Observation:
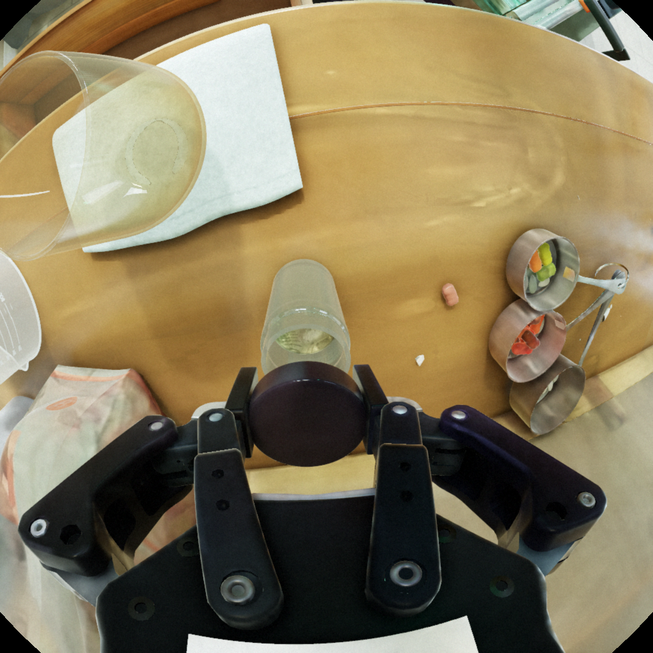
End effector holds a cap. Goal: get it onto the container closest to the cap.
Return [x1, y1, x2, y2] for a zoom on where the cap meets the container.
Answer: [190, 310, 390, 510]
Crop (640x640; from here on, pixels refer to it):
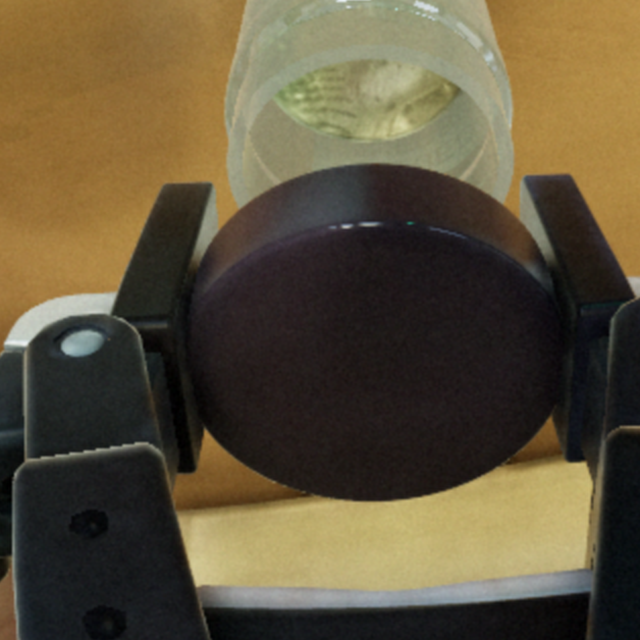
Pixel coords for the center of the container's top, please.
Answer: (370, 171)
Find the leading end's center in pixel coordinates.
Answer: (373, 316)
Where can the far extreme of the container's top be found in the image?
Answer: (374, 277)
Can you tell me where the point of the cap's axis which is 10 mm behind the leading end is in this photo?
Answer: (375, 371)
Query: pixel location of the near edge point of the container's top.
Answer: (366, 43)
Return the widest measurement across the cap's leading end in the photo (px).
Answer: 359
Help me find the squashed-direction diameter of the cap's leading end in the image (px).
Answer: 275
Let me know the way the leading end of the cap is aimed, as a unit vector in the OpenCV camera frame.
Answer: [-0.08, -0.41, 0.91]
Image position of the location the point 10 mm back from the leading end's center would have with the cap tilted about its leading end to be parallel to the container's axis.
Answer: (375, 376)
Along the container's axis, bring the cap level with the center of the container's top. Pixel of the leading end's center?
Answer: (369, 217)
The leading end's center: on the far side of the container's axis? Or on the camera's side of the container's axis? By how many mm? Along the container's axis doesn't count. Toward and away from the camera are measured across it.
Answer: 8.0 mm to the far side
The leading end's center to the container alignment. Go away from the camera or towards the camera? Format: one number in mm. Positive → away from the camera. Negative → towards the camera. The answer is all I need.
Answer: -8.0
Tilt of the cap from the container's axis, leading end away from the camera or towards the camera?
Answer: away
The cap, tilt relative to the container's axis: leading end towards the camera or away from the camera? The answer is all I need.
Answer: away
